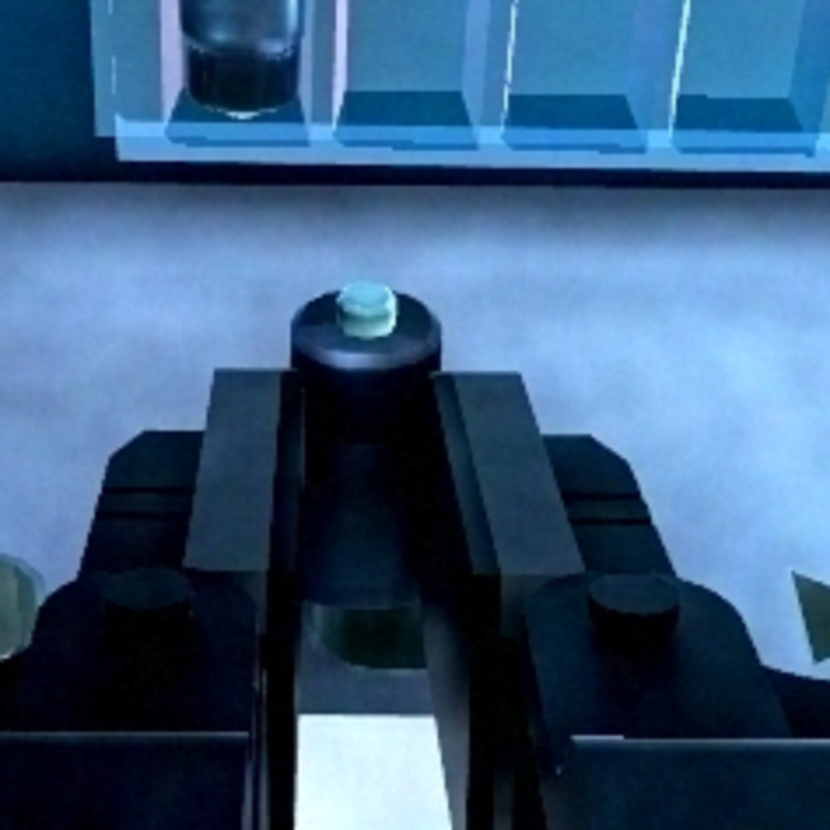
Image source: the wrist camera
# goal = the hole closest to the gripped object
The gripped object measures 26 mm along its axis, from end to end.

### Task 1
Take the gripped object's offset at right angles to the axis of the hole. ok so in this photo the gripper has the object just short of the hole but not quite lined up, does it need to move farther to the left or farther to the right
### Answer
farther to the right
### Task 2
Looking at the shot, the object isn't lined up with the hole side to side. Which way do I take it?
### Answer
Right
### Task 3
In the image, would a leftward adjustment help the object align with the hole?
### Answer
No
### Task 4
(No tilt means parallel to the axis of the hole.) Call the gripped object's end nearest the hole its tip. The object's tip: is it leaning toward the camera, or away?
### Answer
toward
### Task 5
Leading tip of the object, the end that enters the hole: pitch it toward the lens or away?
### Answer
Away
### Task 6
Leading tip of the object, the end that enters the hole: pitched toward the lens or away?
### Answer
Toward the lens
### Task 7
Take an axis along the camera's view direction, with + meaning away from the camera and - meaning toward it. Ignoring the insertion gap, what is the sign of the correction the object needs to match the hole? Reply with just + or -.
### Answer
+
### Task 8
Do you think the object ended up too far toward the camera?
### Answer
Yes
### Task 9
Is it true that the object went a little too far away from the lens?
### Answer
No
